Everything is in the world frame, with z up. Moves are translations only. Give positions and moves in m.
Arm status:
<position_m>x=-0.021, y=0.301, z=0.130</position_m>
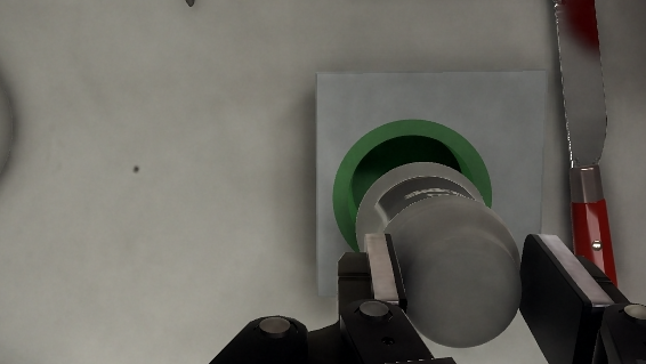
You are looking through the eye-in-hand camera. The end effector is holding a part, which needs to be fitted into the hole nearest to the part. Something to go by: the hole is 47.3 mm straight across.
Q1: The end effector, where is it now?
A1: x=-0.021, y=0.301, z=0.130
